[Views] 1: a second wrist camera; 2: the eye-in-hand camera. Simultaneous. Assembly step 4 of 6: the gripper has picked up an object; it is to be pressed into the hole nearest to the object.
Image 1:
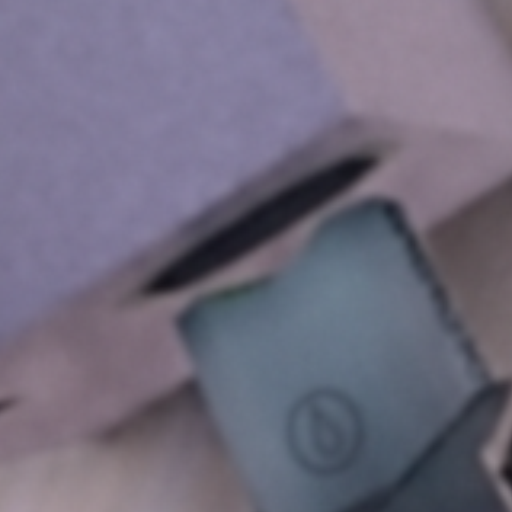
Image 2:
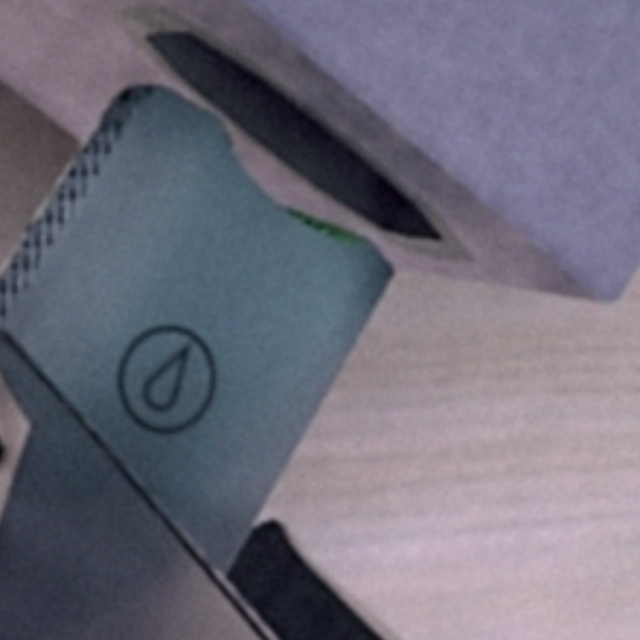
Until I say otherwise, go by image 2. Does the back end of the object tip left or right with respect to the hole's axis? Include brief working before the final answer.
Leading end at [256, 182]
20 mm back along its center line: [115, 415]
If it were straight, that would be at [106, 412]
The difference has a component of 9.1 px right
At about 14.05 px/mm, that's 9.1 / 14.05 = 0.6 mm
Its back end leans asin(0.6 / 20) = 2° that way, so its leading end points left
Answer: Right

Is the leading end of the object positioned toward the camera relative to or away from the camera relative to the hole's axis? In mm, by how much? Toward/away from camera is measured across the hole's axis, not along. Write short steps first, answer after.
Image 2: leading end at [256, 182], hole at [294, 139]
Image 1: leading end at [287, 261], hole at [259, 227]
Let g be the gap along the axis, d the offset away from image 2's camera, and s the offset to the right in image 2
s ≈ -0.6 mm
In image 2 it looks 4.1 mm out along the axis: 0.97 g + 0.25 d = 4.1
In image 1 it looks 0.8 mm across the axis (right is positive): 0.72 d + 0.7 s = 0.8
Solving: g = 3.8 mm, d = 1.7 mm
Answer: 1.7 mm away

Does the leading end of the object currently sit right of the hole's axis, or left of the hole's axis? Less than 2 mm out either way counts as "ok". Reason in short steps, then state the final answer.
Leading end at [256, 182], hole at [294, 139]
Gap along the axis ≈ 3.8 mm
Pushed straight in, it lands at [284, 139]
Its miss has a component of 8.0 px left
Scale that way ≈ 13.78 px/mm
Offset = 8.0 / 13.78 = 0.6 mm
Answer: ok

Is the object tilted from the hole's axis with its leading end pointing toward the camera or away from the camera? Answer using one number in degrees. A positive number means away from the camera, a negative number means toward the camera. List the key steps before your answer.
If it were straight, the object would be seen about 77° from end-on
It's seen about 72° from end-on
Its back end leans 77 - 72 = 5° toward the camera, so its leading end points away from the camera
Answer: 5

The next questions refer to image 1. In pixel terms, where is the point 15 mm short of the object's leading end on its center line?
[355, 403]

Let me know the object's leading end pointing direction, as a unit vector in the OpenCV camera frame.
[-0.44, -0.85, 0.28]

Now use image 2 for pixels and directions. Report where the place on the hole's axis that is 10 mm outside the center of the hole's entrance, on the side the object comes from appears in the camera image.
[219, 254]

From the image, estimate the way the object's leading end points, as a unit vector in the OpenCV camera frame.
[0.52, -0.84, 0.18]

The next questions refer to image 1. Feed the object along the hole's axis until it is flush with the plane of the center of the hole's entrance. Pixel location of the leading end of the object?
[268, 226]
